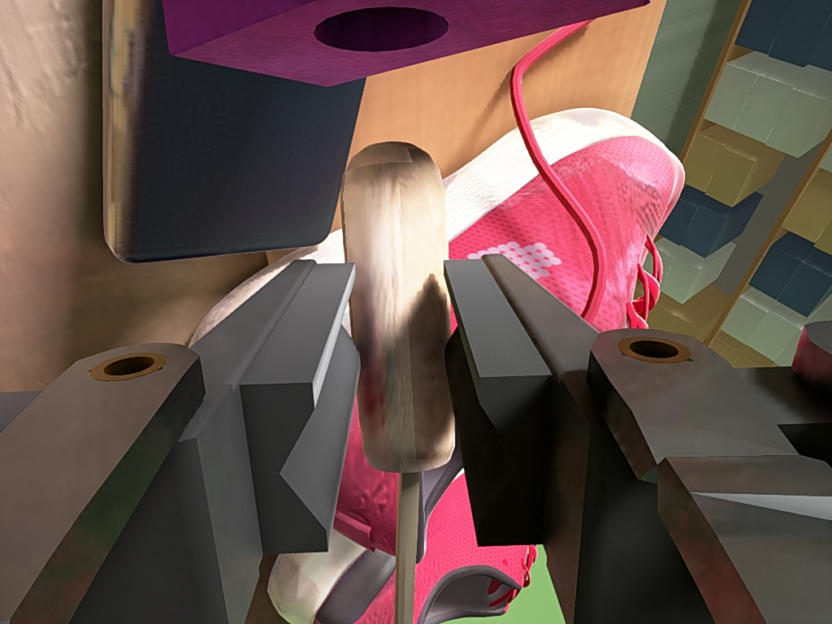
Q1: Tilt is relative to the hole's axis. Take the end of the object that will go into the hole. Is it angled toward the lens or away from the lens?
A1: Away from the lens
